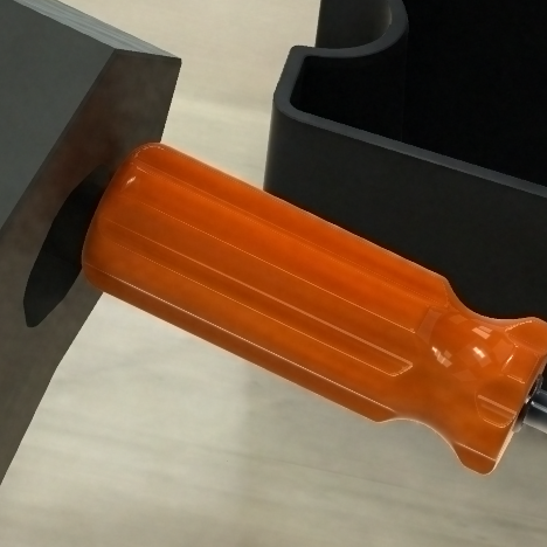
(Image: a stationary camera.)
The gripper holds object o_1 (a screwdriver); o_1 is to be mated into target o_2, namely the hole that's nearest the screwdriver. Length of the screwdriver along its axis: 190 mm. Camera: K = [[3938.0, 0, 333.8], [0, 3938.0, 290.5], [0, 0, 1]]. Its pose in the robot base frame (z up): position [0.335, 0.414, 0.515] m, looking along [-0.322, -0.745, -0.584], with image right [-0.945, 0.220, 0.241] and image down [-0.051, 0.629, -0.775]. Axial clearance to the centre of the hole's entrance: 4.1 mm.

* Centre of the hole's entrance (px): (67, 245)
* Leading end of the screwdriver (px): (107, 204)
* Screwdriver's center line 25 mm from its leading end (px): (228, 262)
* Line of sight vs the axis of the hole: 75°
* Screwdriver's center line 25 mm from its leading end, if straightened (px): (226, 261)
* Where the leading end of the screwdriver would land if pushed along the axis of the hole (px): (87, 195)
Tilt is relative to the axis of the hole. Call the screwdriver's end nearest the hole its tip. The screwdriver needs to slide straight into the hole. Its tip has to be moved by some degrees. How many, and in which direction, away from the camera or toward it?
6 degrees, away from the camera.
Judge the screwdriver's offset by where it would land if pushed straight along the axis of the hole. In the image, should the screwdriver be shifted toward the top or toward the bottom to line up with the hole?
Toward the bottom
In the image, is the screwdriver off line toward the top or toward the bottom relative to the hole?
Toward the top
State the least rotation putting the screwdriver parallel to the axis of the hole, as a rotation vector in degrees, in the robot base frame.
[2, 3, -5]
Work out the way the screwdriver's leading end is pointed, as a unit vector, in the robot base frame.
[0.84, -0.53, 0.06]
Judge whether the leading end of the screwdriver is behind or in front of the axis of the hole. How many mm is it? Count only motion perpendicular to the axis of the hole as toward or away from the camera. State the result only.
2.8 mm in front
